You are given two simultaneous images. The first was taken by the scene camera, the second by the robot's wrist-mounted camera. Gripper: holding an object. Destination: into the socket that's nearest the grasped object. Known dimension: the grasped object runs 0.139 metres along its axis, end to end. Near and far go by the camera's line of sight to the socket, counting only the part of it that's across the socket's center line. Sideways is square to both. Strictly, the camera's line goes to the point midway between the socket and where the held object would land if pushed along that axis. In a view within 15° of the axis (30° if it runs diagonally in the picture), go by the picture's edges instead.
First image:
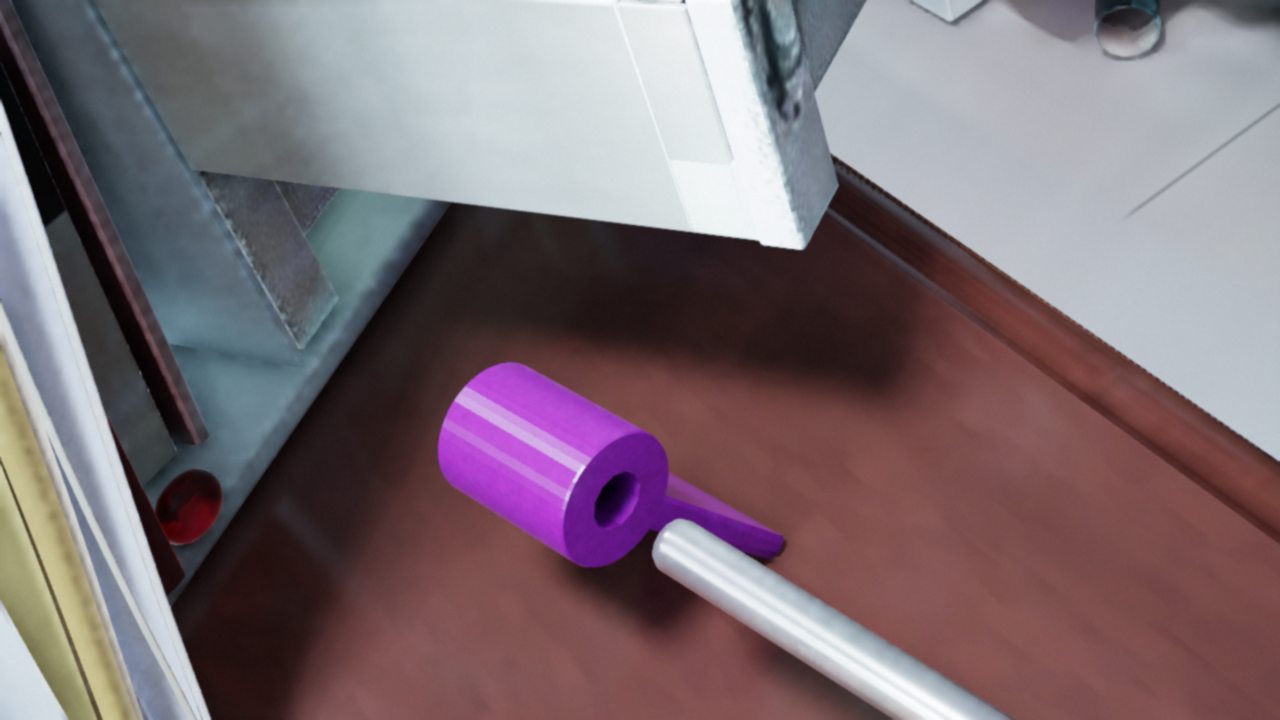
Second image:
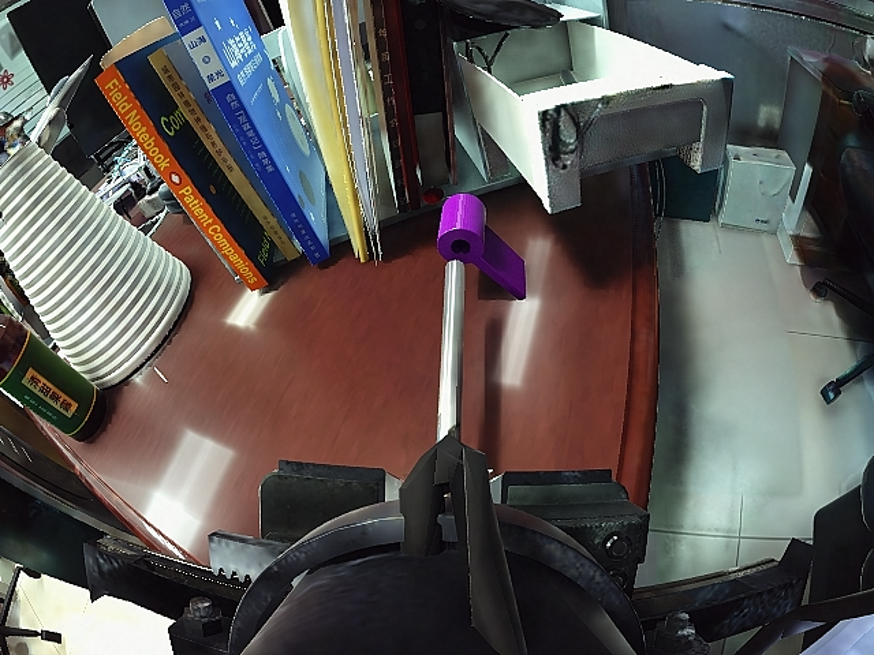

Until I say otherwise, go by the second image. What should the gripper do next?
Tilt the object's back end 3° left and 6° to the near side, pivoting on its leading end. Shift the object 1.9 mm right. Then guide it straight in.
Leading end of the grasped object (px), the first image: (664, 538)
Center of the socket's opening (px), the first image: (617, 500)
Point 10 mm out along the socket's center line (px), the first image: (657, 524)
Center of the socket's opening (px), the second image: (460, 247)
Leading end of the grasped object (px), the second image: (455, 263)
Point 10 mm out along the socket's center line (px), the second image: (459, 259)
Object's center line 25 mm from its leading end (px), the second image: (454, 302)
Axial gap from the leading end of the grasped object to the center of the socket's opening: 13.5 mm
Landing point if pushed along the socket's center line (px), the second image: (457, 246)
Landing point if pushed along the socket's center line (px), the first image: (609, 506)
